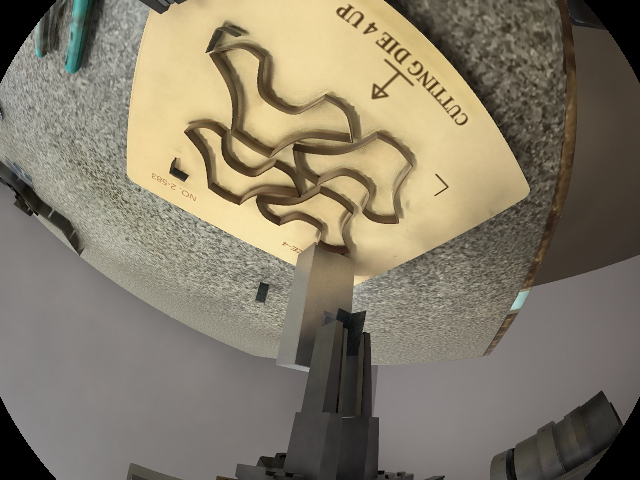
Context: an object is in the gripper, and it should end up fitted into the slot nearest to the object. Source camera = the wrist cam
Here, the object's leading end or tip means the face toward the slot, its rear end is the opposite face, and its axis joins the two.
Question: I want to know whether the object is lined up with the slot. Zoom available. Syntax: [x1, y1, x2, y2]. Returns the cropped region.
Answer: [270, 290, 370, 390]
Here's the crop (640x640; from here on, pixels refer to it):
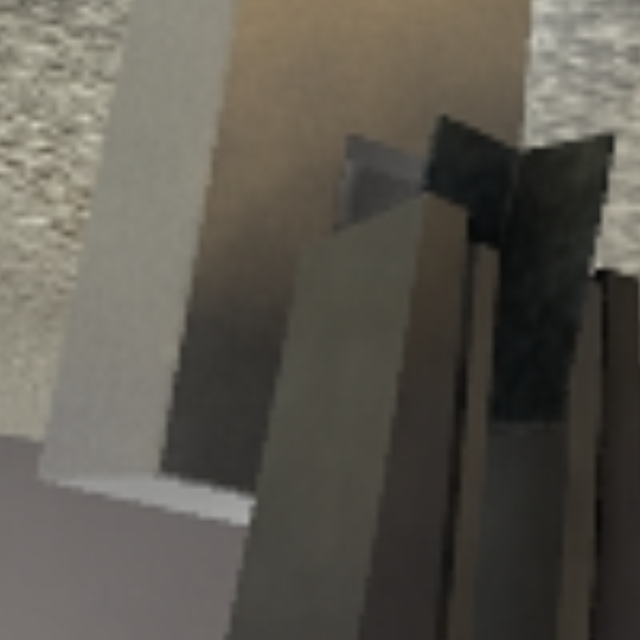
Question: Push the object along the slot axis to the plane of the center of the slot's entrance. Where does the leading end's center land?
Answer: [307, 306]
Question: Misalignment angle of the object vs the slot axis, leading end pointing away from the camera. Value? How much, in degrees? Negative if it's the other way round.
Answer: +2
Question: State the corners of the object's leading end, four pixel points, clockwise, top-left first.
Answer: [436, 115], [521, 154], [458, 435], [365, 405]
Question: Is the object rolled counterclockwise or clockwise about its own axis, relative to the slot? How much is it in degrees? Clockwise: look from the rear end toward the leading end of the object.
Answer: Clockwise, 5°
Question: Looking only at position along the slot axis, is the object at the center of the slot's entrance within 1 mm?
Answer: No
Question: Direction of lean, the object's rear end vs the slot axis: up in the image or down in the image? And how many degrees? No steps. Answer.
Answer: Down, 5°
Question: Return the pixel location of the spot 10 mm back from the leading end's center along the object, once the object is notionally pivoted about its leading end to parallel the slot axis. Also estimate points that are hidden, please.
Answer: [529, 255]
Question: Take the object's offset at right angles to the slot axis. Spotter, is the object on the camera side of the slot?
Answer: Yes
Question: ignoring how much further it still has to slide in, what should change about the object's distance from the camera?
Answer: make it farther
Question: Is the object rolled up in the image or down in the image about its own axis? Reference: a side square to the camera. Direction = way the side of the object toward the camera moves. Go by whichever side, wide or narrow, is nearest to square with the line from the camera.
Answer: Up
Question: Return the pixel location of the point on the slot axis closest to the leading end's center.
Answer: [528, 253]
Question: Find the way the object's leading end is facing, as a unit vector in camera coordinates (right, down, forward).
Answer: [-0.54, 0.36, 0.76]
